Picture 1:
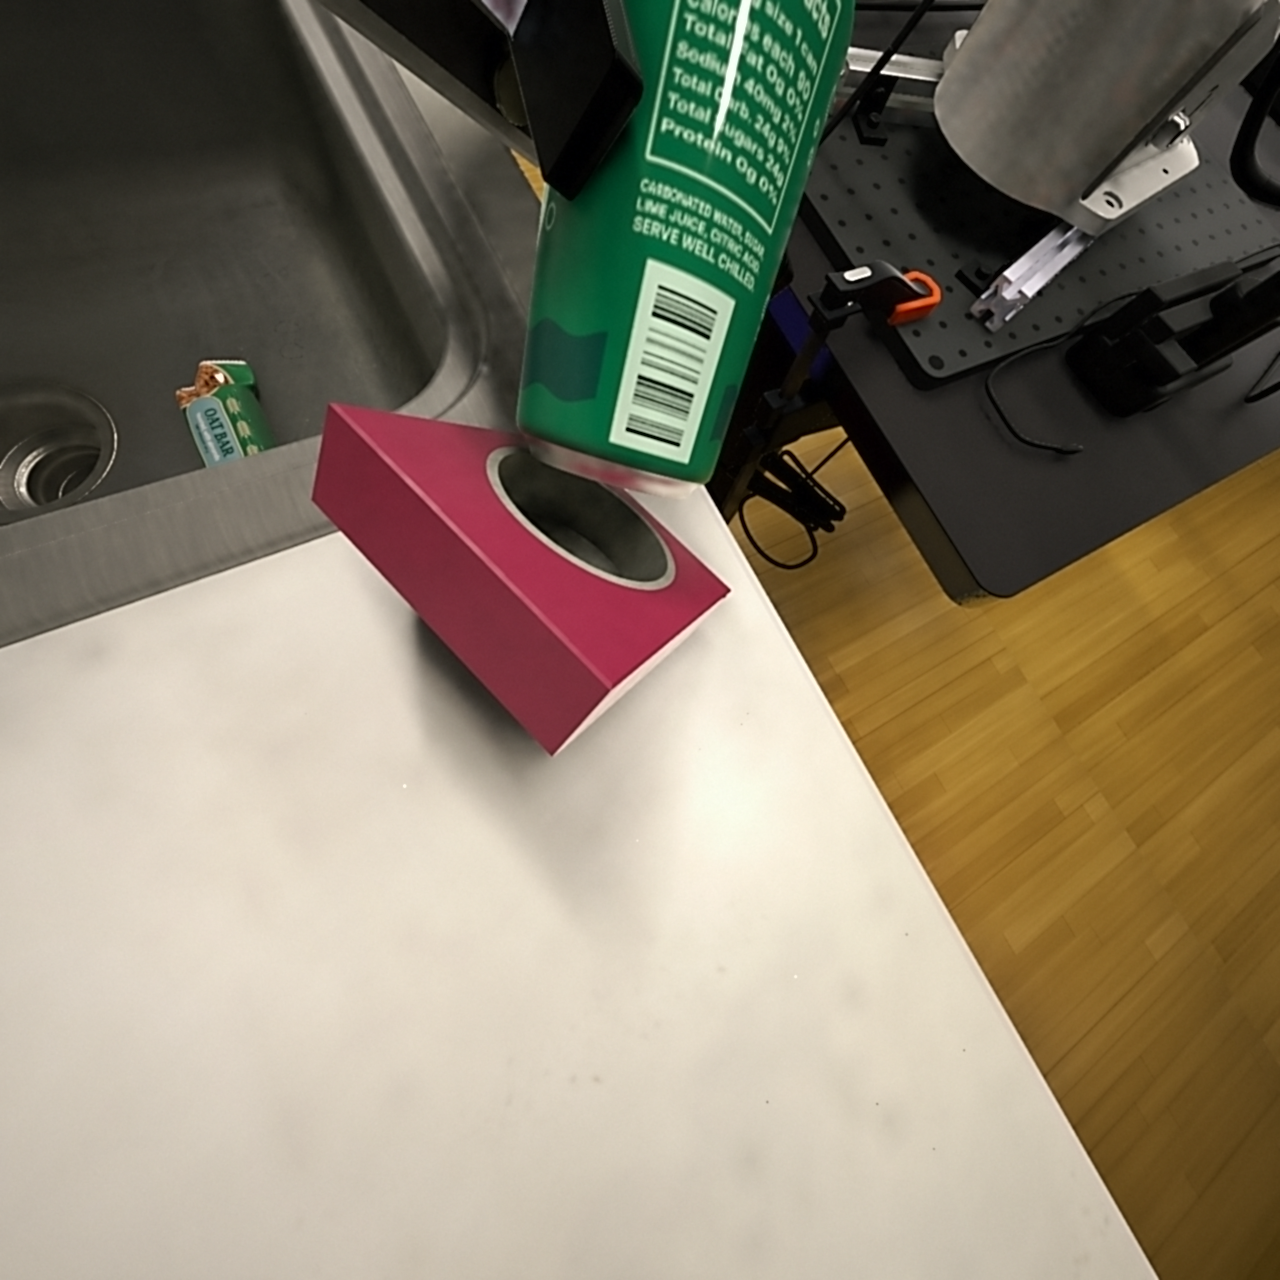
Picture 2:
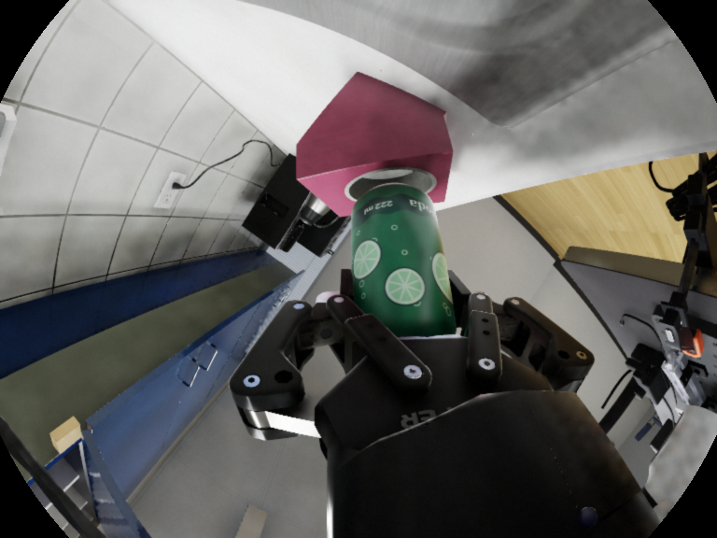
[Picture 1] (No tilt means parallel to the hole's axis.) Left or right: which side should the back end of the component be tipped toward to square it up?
Right
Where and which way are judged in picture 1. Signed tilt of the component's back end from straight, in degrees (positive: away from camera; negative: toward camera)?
+11°
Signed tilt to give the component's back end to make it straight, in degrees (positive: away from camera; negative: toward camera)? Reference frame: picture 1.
-11°
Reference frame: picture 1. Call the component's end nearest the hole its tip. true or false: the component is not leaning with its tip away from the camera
true
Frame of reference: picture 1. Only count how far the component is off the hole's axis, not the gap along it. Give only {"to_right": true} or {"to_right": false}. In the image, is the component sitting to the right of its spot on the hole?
{"to_right": false}
